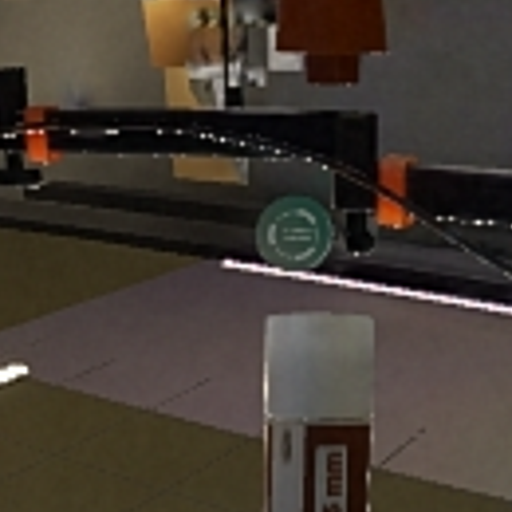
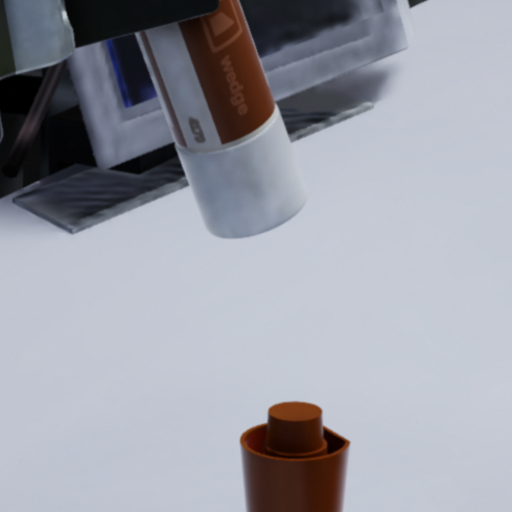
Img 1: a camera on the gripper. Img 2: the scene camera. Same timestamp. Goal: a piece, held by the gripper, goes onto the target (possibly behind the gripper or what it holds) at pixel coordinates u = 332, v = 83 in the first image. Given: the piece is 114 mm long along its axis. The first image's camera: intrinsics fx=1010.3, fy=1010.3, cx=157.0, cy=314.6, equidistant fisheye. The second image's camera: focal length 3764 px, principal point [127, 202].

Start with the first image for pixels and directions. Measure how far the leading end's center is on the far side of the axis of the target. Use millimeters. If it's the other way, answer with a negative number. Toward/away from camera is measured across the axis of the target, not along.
-8.9
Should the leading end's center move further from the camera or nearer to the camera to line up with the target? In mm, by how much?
further, 8.9 mm
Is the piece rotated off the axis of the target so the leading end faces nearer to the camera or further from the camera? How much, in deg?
further, 20.7°
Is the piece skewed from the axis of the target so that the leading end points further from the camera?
yes
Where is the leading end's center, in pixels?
[320, 317]
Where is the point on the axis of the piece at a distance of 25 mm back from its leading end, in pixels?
[317, 469]
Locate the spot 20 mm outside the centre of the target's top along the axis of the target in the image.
[333, 202]
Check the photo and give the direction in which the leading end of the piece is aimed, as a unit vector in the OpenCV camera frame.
[0.02, -1.00, 0.07]
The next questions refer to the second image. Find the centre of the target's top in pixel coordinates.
[295, 411]
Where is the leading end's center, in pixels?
[256, 209]
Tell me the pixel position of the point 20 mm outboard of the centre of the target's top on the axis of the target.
[295, 298]
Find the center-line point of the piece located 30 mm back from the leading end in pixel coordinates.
[199, 53]
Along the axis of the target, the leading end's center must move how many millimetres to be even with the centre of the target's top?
37.6 mm
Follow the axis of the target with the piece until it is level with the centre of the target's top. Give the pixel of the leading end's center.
[255, 424]
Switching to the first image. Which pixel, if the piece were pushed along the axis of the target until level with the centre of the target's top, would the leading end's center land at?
[319, 86]
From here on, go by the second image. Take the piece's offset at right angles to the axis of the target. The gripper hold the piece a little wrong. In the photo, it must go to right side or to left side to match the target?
Right side
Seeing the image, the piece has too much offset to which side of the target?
The left
